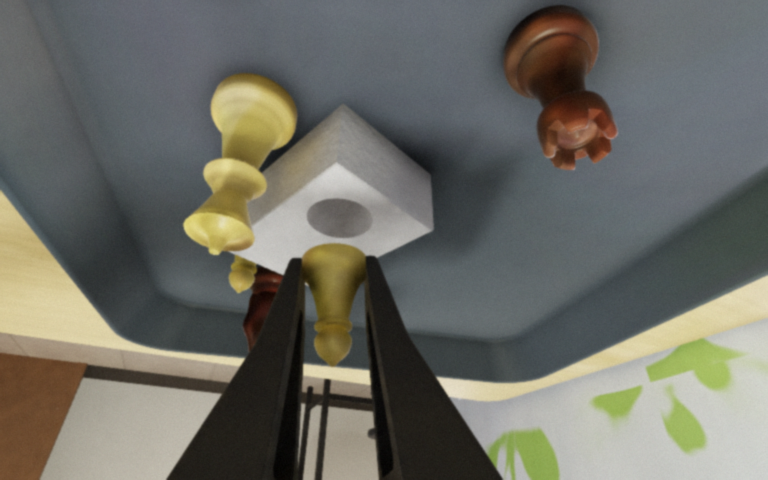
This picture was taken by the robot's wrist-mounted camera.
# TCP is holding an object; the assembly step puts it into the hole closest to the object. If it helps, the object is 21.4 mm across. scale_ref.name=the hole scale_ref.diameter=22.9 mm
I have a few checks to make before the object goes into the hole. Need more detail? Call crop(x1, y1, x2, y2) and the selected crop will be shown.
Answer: crop(200, 120, 470, 390)
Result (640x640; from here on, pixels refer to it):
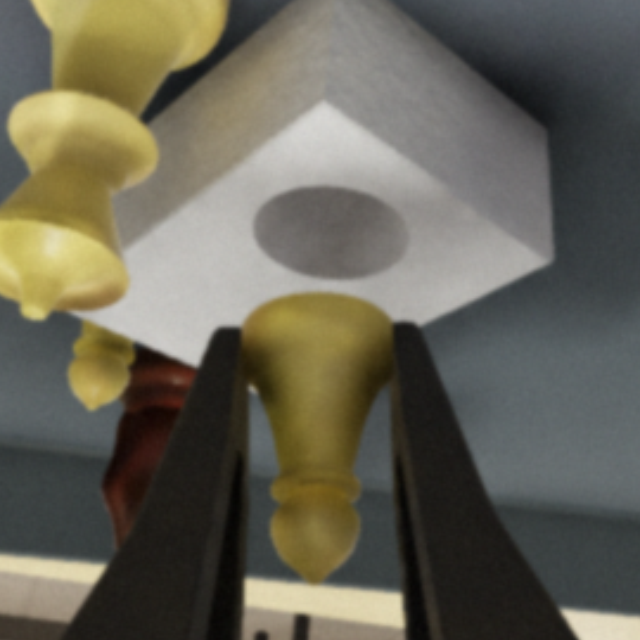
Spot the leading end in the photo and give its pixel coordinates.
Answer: (319, 332)
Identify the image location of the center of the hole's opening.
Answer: (331, 236)
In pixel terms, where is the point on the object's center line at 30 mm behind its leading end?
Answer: (315, 548)
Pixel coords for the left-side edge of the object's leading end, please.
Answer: (239, 330)
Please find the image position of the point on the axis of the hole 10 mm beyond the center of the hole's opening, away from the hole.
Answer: (325, 293)
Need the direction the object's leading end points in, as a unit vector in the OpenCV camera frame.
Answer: [-0.05, -0.83, 0.56]
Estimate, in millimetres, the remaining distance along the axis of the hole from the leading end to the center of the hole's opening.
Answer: 17 mm
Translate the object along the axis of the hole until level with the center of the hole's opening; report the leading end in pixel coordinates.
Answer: (329, 235)
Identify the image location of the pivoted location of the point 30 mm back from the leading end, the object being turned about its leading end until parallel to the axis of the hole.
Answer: (297, 548)
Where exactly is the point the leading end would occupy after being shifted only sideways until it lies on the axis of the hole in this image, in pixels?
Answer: (321, 333)
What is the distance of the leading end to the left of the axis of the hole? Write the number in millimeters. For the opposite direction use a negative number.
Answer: 0
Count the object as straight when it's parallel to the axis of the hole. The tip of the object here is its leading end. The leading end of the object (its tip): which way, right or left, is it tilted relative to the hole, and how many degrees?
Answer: Left, 4°
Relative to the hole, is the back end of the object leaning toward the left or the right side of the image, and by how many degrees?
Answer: Toward the right side, 4 degrees
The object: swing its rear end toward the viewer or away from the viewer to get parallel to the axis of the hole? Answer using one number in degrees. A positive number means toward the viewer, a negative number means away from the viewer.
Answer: -1
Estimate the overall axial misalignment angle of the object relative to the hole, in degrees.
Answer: 4°
